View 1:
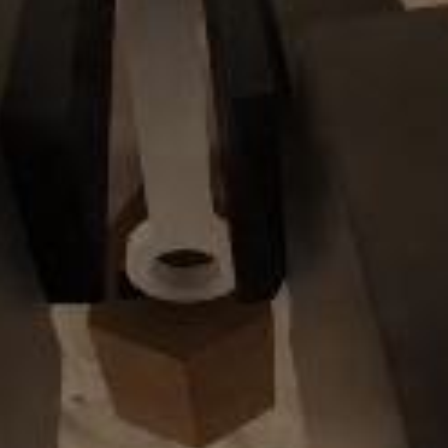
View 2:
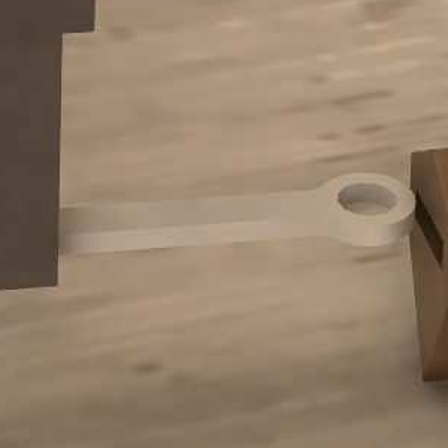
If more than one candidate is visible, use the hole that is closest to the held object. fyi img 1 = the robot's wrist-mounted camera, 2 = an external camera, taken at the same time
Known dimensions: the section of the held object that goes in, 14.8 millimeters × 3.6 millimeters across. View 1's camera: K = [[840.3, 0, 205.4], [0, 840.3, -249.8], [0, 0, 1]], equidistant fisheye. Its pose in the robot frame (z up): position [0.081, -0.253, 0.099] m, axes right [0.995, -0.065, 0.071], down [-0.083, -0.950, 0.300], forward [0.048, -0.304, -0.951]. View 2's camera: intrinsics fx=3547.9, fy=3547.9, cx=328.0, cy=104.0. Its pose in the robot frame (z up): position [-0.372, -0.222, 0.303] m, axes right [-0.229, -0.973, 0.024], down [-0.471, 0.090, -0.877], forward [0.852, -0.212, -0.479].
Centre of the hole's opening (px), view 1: (177, 280)
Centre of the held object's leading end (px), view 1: (189, 291)
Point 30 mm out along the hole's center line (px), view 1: (154, 128)
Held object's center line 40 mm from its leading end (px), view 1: (165, 69)
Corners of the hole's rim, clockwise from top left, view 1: (117, 270), (235, 261), (239, 289), (117, 299)
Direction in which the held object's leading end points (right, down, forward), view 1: [0.05, 0.95, 0.32]
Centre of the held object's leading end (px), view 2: (413, 205)
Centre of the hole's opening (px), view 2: (429, 229)
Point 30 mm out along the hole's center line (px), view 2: (236, 248)
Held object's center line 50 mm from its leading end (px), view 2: (88, 230)
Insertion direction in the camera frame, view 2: [0.97, -0.09, 0.21]
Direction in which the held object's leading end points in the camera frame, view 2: [0.98, -0.07, 0.21]
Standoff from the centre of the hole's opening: 2.1 mm
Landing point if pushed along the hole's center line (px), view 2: (427, 204)
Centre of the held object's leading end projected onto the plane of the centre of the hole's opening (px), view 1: (190, 299)
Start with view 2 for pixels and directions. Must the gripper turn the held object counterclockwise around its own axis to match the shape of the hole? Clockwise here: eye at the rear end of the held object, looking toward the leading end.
Yes
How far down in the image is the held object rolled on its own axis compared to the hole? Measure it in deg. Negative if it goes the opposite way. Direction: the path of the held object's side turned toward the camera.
3.6
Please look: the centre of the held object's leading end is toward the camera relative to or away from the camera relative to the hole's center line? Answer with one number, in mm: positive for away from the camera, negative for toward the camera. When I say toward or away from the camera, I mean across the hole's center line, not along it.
-0.5
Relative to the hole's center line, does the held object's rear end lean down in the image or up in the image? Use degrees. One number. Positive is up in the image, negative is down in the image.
1.3
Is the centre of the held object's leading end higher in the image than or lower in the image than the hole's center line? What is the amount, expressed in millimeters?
Higher, 3.9 mm
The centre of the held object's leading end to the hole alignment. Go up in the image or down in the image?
Down
